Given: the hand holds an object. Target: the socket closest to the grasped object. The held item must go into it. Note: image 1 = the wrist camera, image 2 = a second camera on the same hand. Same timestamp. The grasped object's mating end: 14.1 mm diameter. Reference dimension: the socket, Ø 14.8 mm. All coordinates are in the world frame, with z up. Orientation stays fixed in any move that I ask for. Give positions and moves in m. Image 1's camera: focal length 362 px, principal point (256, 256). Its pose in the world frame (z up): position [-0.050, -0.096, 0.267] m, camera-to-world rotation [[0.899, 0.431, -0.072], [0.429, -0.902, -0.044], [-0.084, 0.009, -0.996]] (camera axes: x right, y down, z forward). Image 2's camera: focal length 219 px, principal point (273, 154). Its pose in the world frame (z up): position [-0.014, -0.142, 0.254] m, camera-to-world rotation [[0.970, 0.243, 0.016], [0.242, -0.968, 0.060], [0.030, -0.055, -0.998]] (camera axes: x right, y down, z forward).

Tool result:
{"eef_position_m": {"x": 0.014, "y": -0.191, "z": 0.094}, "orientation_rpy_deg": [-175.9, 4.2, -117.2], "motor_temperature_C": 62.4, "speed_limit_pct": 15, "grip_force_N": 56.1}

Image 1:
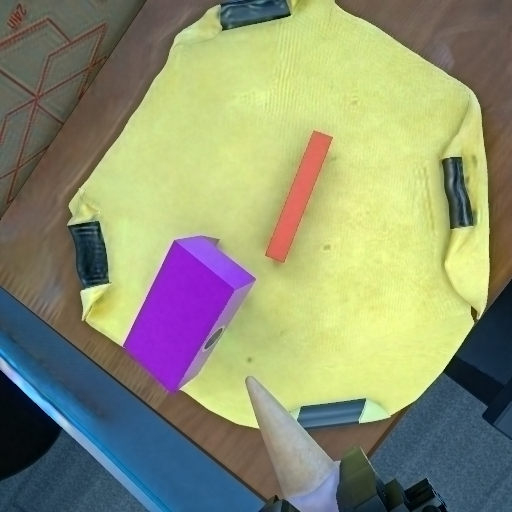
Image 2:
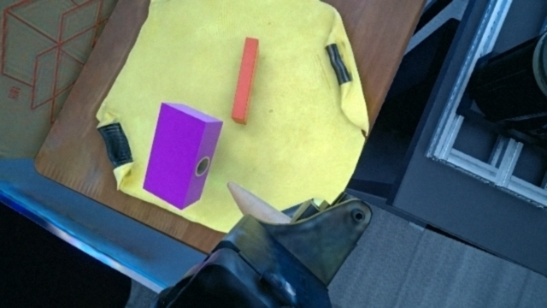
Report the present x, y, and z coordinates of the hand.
{"x": 0.014, "y": -0.191, "z": 0.094}
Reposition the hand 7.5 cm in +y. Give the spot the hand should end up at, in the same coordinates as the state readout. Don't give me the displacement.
{"x": 0.014, "y": -0.116, "z": 0.094}
